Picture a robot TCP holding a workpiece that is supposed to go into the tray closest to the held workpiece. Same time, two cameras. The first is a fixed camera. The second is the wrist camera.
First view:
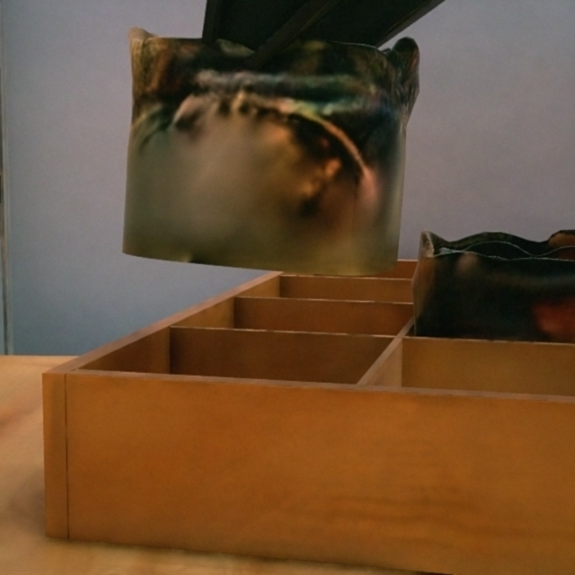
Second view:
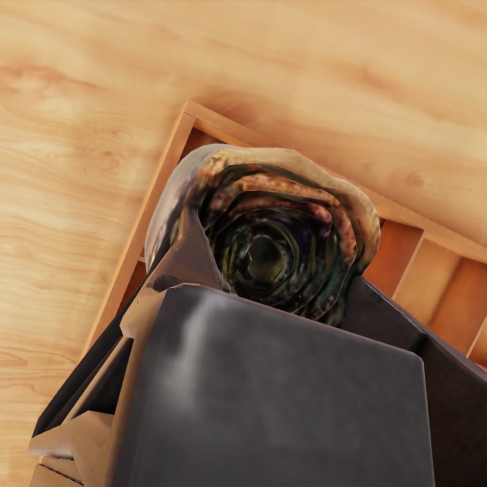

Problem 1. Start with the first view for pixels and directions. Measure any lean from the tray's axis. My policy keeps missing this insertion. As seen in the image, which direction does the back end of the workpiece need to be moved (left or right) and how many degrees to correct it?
Left, 3.5 degrees
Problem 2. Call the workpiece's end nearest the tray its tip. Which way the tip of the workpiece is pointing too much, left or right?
It points too much to the left.
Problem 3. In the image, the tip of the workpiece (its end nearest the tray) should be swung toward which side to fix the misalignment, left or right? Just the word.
right
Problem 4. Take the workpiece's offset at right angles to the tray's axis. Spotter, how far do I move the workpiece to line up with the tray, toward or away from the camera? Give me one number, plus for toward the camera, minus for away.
-7.2 mm
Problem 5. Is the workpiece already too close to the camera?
Yes
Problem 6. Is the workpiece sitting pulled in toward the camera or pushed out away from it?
Pulled in toward the camera, 7.2 mm.
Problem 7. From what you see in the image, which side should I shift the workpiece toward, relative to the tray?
The left
